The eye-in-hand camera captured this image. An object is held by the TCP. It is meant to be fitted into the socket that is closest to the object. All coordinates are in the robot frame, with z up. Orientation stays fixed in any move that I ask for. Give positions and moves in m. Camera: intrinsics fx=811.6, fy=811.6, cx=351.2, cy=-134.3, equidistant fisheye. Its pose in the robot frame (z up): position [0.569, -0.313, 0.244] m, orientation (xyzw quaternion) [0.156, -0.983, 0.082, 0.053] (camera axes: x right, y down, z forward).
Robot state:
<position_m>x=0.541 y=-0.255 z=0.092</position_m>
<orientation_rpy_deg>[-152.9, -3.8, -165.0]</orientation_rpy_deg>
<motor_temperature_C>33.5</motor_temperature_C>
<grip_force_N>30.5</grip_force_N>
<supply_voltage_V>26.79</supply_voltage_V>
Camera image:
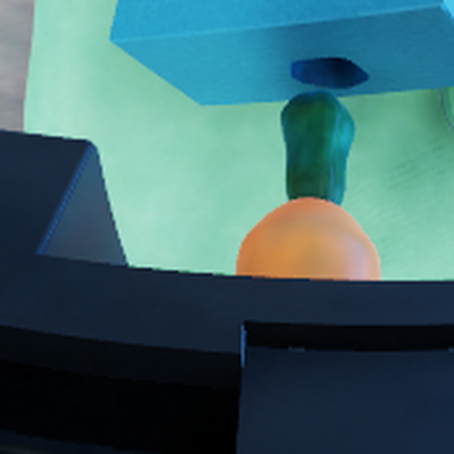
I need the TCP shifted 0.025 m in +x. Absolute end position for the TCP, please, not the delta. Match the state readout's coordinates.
x=0.566 y=-0.255 z=0.092
